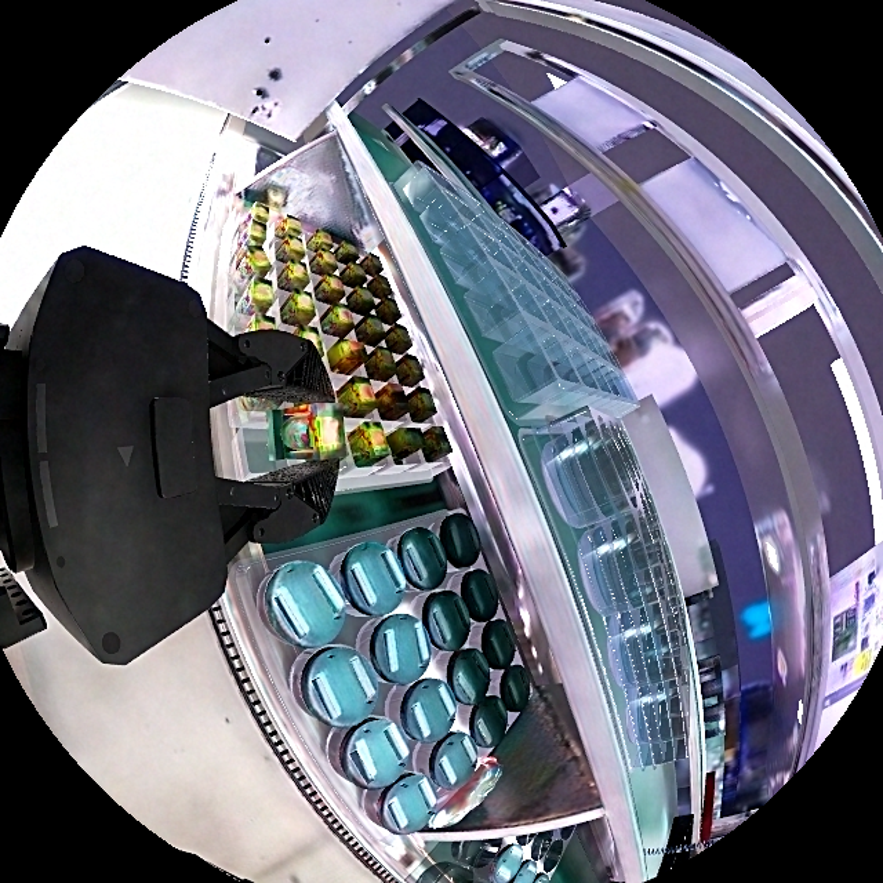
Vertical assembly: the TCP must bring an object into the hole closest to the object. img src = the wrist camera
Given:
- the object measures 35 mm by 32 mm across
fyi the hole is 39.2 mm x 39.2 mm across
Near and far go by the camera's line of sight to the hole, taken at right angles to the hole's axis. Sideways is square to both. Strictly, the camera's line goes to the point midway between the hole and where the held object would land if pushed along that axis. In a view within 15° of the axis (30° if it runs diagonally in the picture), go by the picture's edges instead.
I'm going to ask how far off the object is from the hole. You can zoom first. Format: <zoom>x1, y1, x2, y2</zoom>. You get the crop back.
<zoom>180, 320, 380, 520</zoom>
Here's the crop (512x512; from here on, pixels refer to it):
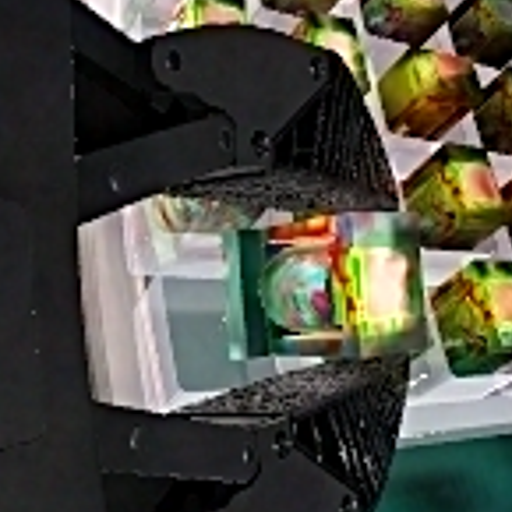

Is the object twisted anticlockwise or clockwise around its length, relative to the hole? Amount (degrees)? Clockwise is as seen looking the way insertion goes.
7° anticlockwise

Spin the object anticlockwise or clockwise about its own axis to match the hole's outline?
clockwise

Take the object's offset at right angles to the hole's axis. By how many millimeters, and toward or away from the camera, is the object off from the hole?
3 mm away from the camera.

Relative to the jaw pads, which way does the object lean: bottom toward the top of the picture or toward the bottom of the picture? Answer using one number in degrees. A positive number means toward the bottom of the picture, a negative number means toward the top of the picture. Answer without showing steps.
0

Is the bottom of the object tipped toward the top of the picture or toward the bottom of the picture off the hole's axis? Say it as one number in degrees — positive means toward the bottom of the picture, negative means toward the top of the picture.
-20

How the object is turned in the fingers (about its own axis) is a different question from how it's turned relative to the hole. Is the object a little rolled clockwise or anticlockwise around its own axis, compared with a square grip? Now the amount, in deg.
0°
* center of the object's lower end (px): (272,290)
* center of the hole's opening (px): (231,322)
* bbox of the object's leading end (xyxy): [219, 239, 321, 345]
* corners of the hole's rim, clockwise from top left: (158,256), (278,261), (305,386), (178,392)
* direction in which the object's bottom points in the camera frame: [-0.84, 0.02, 0.53]
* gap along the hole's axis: 20 mm
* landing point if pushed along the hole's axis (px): (242,321)
